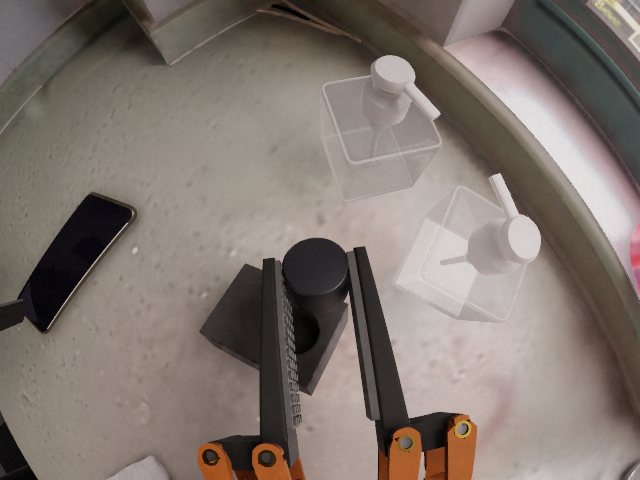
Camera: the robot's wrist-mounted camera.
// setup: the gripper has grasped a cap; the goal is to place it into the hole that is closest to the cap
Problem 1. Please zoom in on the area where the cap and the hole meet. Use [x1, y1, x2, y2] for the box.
[240, 210, 410, 380]
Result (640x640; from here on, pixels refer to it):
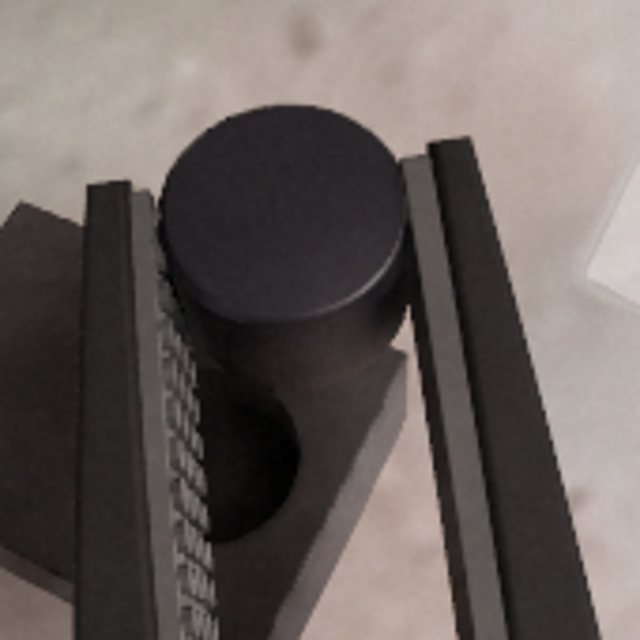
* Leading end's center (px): x=296, y=285
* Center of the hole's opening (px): x=203, y=454
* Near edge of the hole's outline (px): x=224, y=542
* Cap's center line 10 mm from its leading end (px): x=290, y=244
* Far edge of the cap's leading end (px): x=269, y=190
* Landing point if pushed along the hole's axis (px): x=314, y=410
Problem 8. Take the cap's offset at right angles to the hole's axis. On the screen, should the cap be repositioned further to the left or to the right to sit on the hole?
It should be repositioned further to the left.
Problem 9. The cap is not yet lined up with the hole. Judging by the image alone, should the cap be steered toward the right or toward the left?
Toward the left
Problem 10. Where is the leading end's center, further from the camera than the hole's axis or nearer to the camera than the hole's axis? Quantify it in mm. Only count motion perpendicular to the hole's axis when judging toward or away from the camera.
Further, 2 mm
